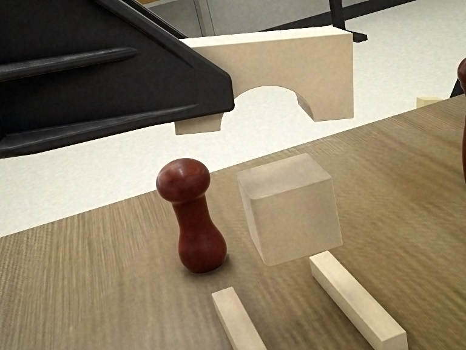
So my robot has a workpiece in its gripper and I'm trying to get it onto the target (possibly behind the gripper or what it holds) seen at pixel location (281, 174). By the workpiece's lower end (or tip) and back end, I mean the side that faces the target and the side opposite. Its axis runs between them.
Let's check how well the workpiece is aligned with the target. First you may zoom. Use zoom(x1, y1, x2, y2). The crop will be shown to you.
zoom(130, 0, 400, 270)
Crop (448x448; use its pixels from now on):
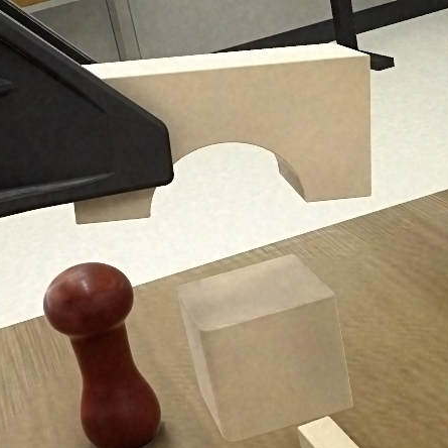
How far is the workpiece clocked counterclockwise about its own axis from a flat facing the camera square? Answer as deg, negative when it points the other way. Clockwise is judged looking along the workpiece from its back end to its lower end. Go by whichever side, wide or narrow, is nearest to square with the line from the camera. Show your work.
Across its lower end, its midline runs from (76, 208) to (353, 181)
Square to the camera, that would run from (77, 204) to (356, 185)
So it's rolled about 6° counterclockwise
Answer: 6
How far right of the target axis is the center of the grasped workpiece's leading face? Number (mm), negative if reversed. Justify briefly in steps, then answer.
Lower end at (216, 194), target at (250, 289)
Gap along the axis ≈ 22.8 mm
Pushed straight on, it lands at (236, 287)
Its miss has a component of 14.1 px left
Scale that way ≈ 4.39 px/mm
Offset = 14.1 / 4.39 = 3.2 mm
Answer: -3.2
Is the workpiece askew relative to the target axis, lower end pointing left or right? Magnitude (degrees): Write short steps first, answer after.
Lower end at (216, 194)
20 mm back along its center line: (210, 103)
If it were straight, that would be at (197, 106)
The difference has a component of 13.3 px right
At about 4.7 px/mm, that's 13.3 / 4.7 = 2.8 mm
Its back end leans asin(2.8 / 20) = 8° that way, so its lower end points left
Answer: 8° left
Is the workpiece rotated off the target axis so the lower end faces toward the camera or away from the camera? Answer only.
Toward
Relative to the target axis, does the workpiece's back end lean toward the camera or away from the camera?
Away
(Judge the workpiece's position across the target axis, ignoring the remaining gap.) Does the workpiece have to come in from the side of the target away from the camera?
Yes
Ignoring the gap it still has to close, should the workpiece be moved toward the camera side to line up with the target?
Yes
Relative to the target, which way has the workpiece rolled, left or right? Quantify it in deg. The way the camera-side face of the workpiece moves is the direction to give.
6° left
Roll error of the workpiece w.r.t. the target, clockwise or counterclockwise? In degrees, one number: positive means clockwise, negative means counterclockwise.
6
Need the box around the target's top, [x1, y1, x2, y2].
[174, 251, 335, 332]
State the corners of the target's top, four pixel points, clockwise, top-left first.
(174, 285), (295, 251), (335, 293), (199, 332)
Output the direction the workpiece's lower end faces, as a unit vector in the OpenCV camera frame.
[0.08, 0.94, 0.33]
